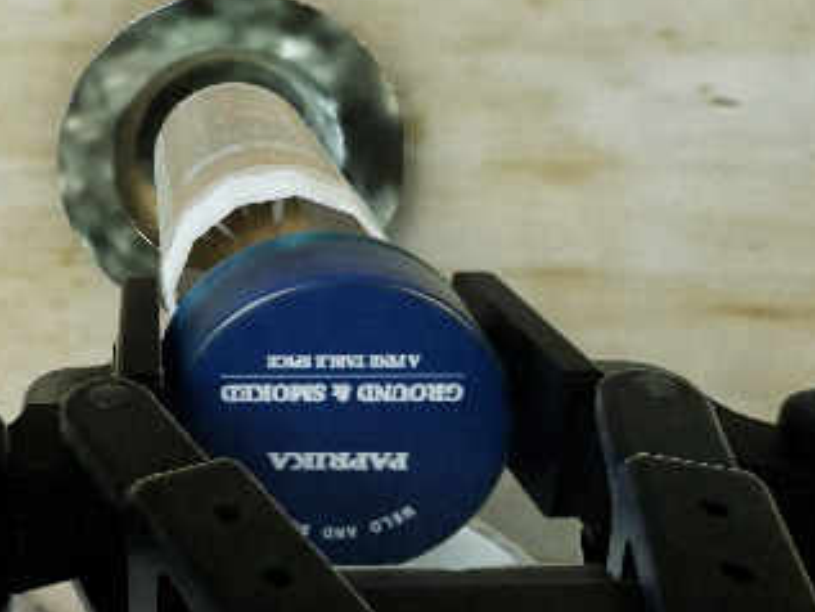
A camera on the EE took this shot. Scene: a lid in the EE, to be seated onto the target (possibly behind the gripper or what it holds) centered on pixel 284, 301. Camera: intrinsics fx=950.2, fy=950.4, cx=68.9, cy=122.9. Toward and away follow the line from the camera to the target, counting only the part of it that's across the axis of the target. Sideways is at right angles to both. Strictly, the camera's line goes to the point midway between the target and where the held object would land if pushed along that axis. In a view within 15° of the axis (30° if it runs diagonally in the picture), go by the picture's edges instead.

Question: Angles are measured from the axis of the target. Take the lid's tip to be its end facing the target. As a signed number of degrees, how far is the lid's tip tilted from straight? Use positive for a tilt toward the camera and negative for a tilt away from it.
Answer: +2°
